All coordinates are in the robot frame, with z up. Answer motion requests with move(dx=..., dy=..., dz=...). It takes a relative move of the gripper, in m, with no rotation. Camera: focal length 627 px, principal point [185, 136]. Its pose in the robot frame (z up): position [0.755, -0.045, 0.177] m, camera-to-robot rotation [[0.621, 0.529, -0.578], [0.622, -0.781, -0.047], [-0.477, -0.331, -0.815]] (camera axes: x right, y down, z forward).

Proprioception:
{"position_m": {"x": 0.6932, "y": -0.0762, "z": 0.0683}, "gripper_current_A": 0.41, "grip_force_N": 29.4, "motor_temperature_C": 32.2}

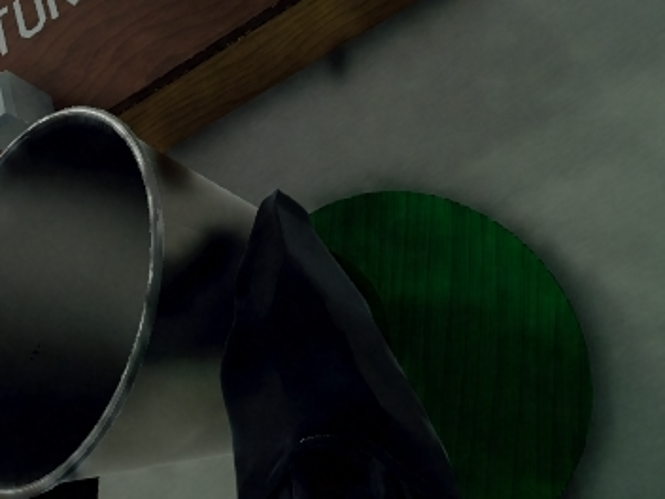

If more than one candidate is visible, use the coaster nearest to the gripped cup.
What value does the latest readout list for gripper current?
0.41 A
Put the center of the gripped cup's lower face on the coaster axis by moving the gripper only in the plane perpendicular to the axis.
move(dx=0.0140, dy=0.0091, dz=0.0000)
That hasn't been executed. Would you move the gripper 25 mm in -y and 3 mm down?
move(dx=0.0000, dy=-0.0250, dz=-0.0030)
